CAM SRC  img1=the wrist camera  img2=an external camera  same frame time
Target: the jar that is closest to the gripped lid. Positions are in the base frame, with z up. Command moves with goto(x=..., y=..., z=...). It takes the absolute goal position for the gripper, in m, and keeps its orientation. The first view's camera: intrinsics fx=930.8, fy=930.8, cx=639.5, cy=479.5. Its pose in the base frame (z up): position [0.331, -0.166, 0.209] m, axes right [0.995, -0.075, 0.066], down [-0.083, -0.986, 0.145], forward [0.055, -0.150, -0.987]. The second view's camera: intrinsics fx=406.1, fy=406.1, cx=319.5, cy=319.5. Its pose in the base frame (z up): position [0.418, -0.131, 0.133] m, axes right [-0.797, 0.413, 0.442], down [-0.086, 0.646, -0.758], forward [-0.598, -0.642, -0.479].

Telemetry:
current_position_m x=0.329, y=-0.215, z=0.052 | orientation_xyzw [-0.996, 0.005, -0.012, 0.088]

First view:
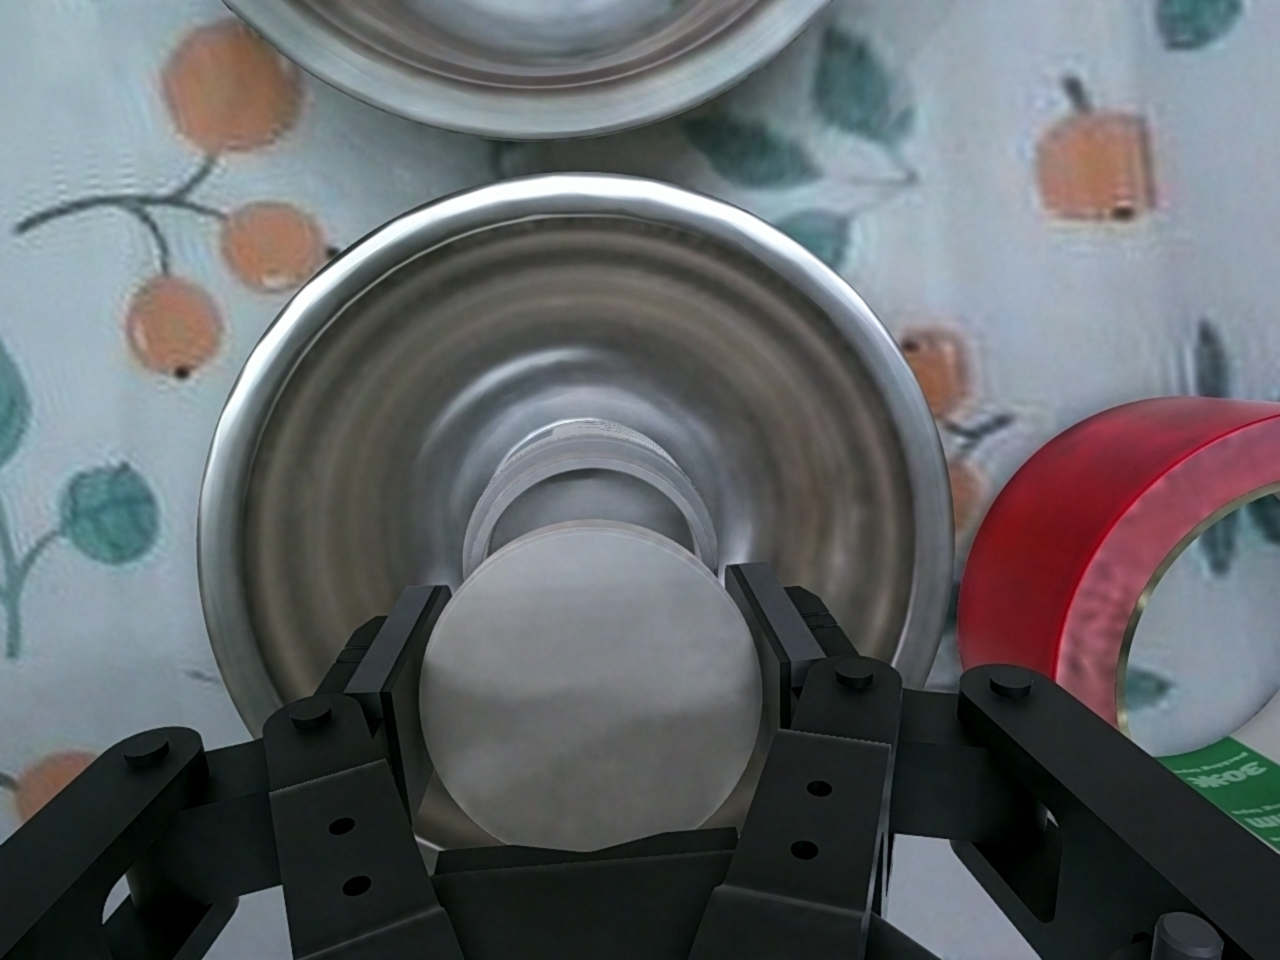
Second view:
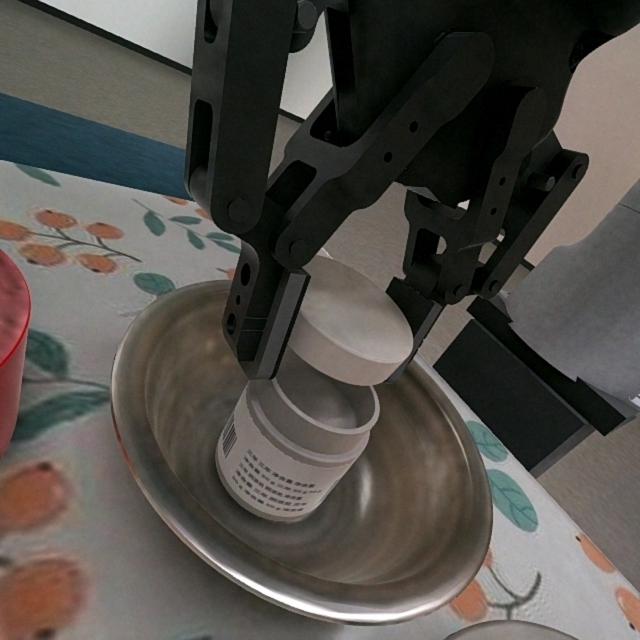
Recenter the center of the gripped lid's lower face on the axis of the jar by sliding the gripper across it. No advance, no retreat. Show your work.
Now at x=0.329, y=-0.215, z=0.052
Move by x=0.001, y=0.012, z=0.000
x: 0.329 + 0.001 = 0.330
y: -0.215 + 0.012 = -0.203
z: 0.052 + 0.000 = 0.052
So: goto(x=0.330, y=-0.203, z=0.052)
